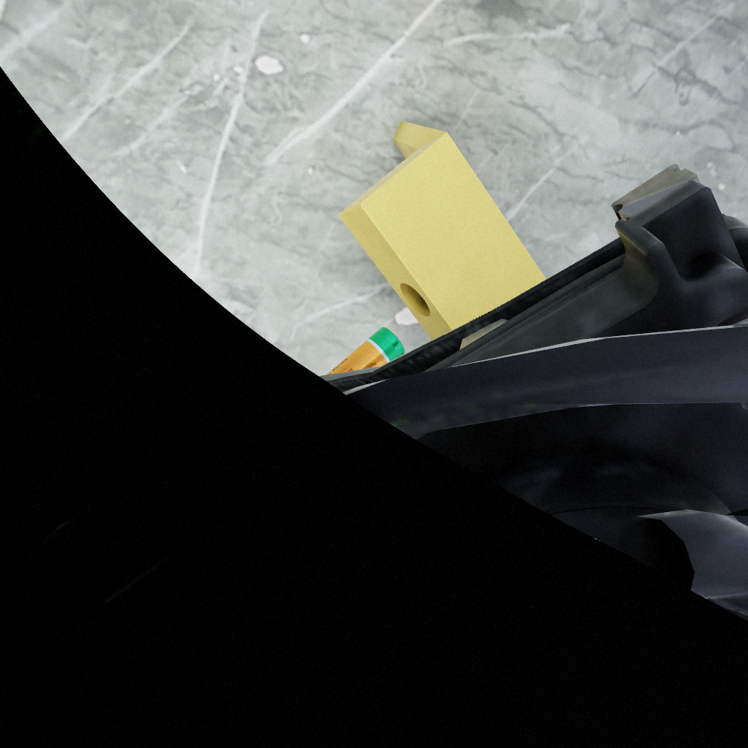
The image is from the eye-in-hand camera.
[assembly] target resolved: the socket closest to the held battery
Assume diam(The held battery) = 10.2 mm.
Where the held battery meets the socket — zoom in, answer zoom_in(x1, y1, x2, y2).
zoom_in(310, 190, 520, 400)
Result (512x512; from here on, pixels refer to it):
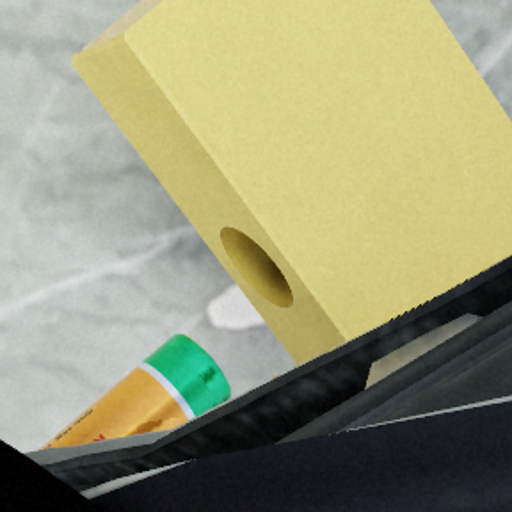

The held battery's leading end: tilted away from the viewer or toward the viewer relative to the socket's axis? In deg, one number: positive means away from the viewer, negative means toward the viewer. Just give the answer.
-1

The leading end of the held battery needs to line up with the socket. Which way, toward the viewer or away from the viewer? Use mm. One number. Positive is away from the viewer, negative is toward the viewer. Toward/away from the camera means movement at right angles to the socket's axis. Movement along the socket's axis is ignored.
+14.1

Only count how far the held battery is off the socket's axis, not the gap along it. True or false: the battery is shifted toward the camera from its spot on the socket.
True

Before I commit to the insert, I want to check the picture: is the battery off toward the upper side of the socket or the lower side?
It's off toward the lower side in the picture.

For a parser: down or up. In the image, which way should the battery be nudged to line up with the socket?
up
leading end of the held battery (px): (211, 358)
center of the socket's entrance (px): (256, 267)
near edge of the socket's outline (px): (269, 255)
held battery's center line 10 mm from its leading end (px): (148, 413)
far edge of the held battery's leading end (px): (203, 365)
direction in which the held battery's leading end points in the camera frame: [0.74, -0.64, 0.20]
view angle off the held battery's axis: 75 deg
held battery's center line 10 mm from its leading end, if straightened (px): (149, 413)
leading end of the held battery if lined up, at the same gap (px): (163, 349)
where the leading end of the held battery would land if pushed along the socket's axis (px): (309, 271)
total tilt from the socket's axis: 1 deg
